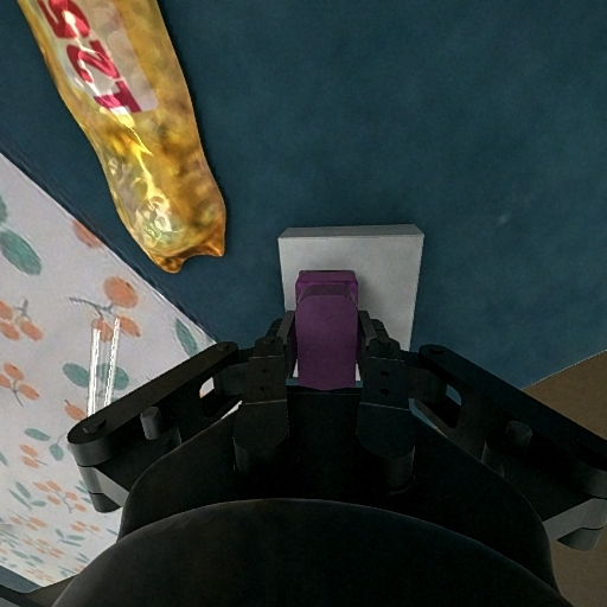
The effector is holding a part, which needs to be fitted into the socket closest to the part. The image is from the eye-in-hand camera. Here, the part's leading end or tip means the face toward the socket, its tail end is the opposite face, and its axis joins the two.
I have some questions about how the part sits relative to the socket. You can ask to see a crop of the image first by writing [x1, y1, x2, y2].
[260, 260, 420, 420]
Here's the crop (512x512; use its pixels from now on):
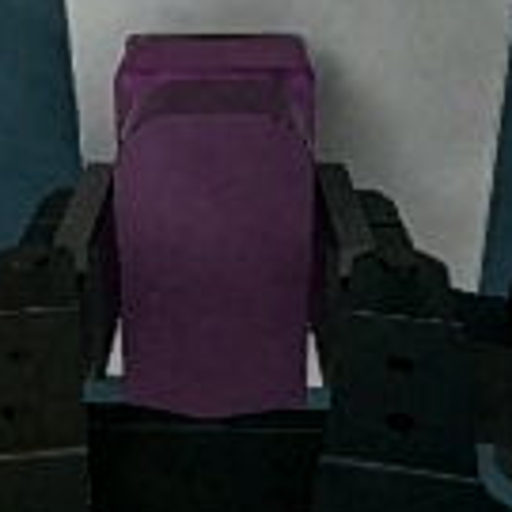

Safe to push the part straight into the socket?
No. Swing the part's tail end 4° left and 8° away from the camera, pivoting on its leading end. Then slide it straight in.
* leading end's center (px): [214, 204]
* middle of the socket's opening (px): [218, 190]
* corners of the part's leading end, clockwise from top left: [125, 40], [305, 37], [295, 351], [136, 348]
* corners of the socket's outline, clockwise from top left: [123, 33], [307, 32], [300, 328], [145, 320]
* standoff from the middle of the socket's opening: 5.2 mm
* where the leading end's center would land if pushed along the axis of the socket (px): [217, 190]
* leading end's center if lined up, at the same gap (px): [215, 204]
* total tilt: 9°
